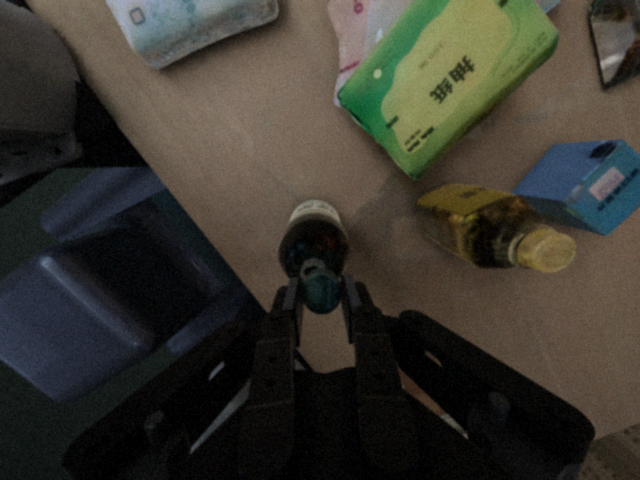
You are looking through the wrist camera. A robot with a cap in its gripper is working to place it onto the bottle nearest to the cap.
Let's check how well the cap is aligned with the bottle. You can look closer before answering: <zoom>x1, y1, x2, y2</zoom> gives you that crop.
<zoom>280, 230, 380, 330</zoom>
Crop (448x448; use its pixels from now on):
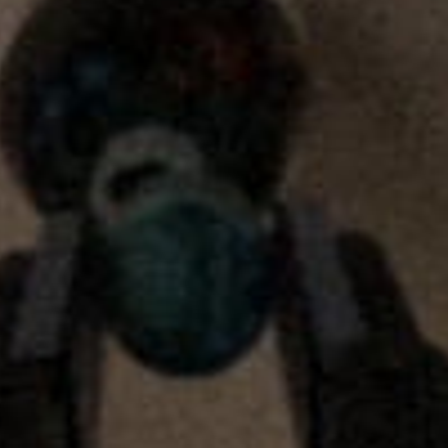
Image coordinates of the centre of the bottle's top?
(151, 207)
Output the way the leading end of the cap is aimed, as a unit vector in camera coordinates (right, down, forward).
[0.01, -0.10, 0.99]
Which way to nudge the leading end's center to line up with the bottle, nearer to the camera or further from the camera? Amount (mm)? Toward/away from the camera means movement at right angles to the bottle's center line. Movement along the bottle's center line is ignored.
Further, 3.3 mm
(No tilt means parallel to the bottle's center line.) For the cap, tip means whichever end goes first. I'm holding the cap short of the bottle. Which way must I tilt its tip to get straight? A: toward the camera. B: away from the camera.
A
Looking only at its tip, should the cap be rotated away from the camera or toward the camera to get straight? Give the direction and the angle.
Toward the camera, 12°
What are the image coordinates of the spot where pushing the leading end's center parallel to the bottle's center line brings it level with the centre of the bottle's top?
(183, 188)
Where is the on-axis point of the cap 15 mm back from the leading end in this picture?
(185, 288)
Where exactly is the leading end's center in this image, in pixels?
(186, 253)
